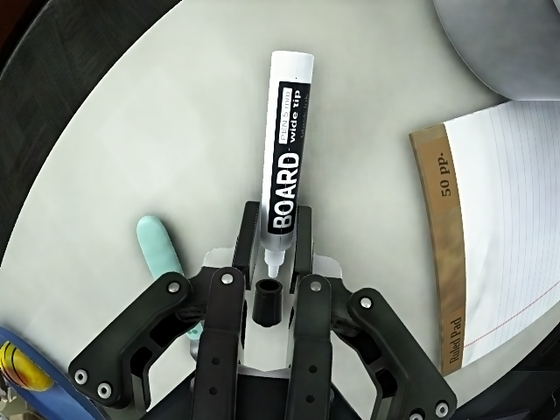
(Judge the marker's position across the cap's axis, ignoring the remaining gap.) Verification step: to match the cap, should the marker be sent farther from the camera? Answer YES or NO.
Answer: NO

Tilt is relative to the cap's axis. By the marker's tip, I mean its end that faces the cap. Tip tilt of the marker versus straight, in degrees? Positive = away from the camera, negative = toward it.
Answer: +13°

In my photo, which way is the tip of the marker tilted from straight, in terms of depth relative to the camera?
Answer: Away from the camera

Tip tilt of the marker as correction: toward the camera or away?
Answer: As correction, the tip should be tilted 13° toward the camera.

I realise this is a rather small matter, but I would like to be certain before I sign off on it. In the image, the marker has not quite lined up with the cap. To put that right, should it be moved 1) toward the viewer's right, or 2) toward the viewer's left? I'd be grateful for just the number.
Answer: 2
